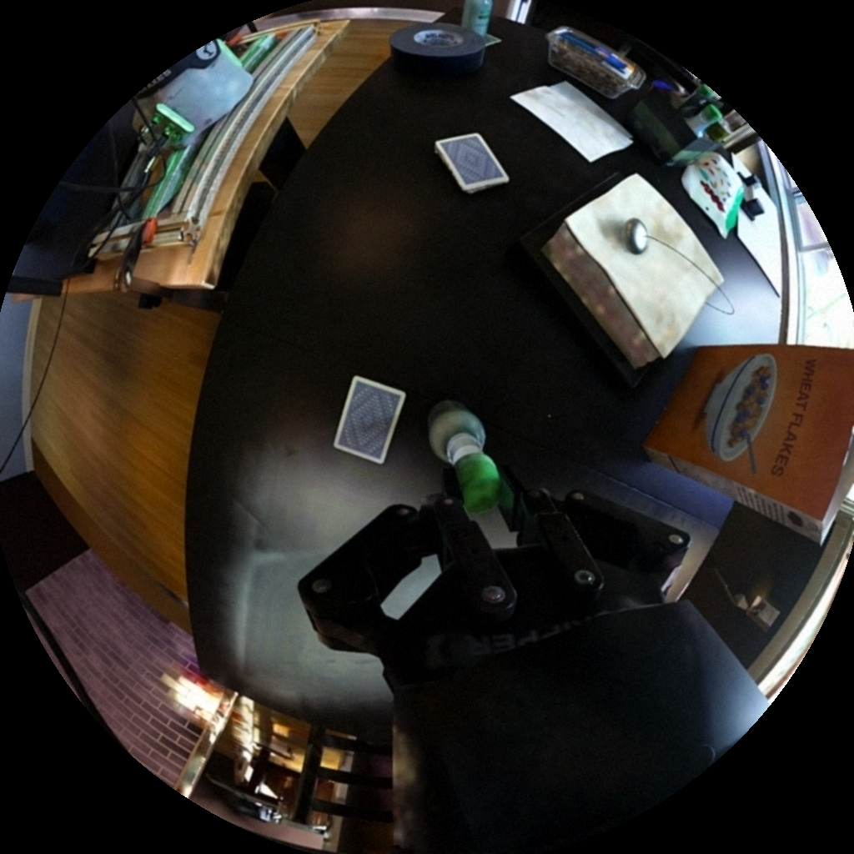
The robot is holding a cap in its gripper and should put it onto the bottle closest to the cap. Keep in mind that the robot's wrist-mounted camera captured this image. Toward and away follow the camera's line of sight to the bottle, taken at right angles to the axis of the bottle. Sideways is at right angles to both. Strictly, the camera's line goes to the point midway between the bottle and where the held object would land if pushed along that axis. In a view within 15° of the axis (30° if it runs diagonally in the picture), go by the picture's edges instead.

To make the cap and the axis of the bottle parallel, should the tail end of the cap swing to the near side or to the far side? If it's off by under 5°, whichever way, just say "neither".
Near side
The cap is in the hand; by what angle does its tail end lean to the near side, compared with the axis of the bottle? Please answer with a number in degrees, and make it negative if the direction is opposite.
-16
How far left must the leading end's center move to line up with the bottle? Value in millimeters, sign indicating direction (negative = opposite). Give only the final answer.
0
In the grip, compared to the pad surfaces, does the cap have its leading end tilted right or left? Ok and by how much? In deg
0°
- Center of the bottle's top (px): [469, 461]
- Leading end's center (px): [473, 471]
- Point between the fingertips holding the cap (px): [474, 482]
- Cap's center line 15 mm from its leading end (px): [477, 487]
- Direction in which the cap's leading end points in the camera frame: [-0.05, -0.46, 0.89]
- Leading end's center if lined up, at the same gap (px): [473, 470]
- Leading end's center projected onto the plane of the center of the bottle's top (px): [468, 461]
